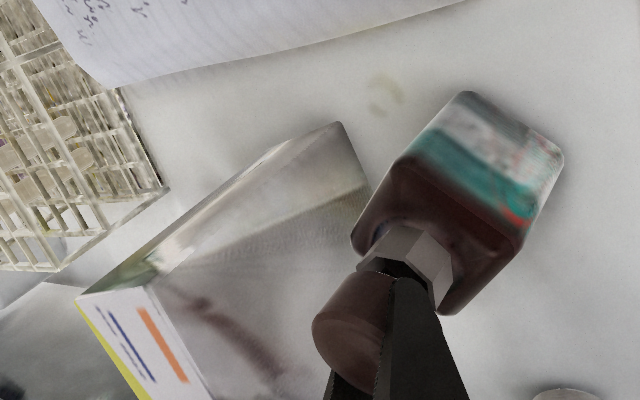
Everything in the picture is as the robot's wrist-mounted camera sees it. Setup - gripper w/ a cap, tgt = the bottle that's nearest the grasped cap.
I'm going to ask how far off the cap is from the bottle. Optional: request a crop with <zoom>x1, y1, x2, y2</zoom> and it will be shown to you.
<zoom>320, 230, 490, 400</zoom>
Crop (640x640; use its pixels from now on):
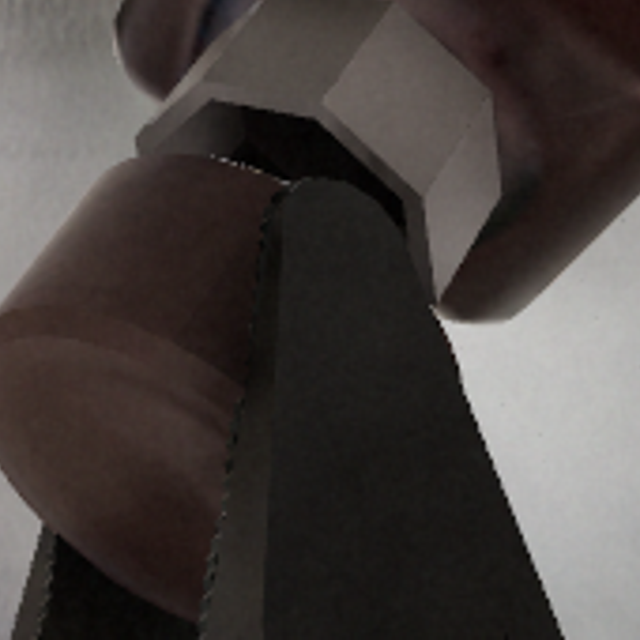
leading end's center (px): (266, 311)
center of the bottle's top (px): (282, 217)
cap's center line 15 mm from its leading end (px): (151, 487)
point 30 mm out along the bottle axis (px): (54, 542)
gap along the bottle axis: 7 mm
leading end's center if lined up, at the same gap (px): (234, 285)
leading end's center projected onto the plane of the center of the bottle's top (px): (313, 242)

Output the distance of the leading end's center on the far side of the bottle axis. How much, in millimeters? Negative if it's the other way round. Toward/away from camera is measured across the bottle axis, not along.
0

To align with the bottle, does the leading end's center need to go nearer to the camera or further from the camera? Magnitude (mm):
0 mm

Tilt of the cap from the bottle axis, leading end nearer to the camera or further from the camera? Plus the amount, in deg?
nearer, 6 degrees

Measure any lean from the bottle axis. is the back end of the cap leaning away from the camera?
yes
